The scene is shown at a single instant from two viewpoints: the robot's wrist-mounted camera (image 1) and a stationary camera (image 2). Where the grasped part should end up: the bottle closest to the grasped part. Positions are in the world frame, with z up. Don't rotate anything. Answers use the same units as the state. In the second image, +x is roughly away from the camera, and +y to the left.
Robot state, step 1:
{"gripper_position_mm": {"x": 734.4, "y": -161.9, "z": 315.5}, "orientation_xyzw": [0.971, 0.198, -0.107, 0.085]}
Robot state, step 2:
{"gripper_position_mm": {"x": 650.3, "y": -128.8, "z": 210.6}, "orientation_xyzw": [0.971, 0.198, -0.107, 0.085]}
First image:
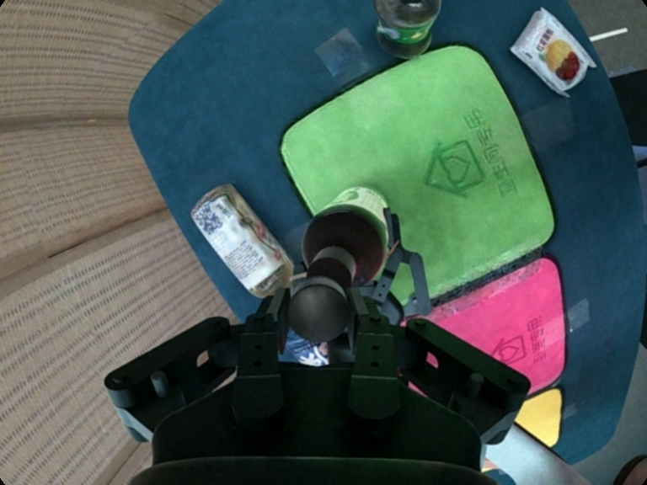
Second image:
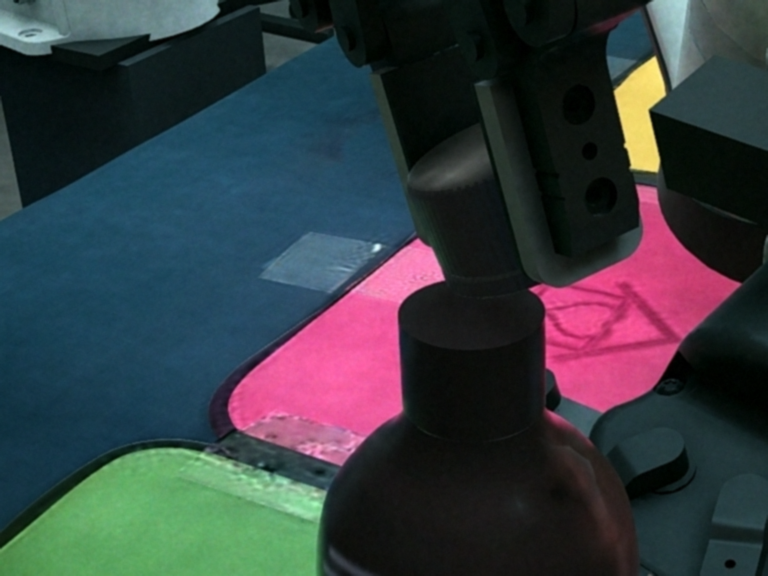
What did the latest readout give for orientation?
[0.971, 0.198, -0.107, 0.085]
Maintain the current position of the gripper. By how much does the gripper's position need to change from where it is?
{"x": 0.0, "y": 0.0, "z": 0.0}
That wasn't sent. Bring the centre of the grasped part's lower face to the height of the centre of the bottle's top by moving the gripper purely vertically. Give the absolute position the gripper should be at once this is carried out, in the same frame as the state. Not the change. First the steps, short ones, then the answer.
Now at {"x": 650.3, "y": -128.8, "z": 210.6}
Move by {"x": 0.0, "y": 0.0, "z": -10.5}
x: 650.3 + 0.0 = 650.3
y: -128.8 + 0.0 = -128.8
z: 210.6 - 10.5 = 200.1
Answer: {"x": 650.3, "y": -128.8, "z": 200.1}
